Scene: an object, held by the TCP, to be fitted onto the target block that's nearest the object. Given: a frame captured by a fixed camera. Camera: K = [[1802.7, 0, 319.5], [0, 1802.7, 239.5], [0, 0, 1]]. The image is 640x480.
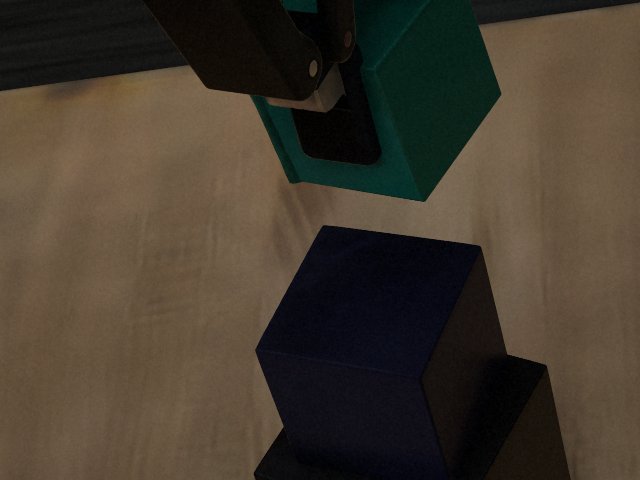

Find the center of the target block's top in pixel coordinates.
(368, 296)
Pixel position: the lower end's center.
(394, 138)
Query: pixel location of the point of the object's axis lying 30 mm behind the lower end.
(360, 53)
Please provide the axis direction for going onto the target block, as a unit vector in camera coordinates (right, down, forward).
[0.23, 0.70, 0.68]
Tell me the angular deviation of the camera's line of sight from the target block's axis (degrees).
45°
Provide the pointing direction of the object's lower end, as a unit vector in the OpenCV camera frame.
[0.32, 0.72, 0.62]
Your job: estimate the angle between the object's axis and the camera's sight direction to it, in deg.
54°
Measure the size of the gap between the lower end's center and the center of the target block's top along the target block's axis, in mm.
29.3 mm
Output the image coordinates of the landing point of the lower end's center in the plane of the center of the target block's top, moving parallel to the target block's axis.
(414, 214)
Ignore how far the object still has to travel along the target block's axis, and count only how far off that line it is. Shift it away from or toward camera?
Toward
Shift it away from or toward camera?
Toward
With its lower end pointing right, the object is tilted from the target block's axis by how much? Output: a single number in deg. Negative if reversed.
5
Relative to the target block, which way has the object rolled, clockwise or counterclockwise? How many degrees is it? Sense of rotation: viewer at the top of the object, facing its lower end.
clockwise, 9°
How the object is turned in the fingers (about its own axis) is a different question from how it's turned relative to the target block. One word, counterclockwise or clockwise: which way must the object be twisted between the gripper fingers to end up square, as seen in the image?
counterclockwise
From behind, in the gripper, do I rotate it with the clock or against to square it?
against
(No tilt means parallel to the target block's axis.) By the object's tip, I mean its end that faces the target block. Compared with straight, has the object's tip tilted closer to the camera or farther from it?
Closer to the camera.
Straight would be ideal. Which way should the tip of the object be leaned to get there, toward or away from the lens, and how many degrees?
Away from the lens, 4°
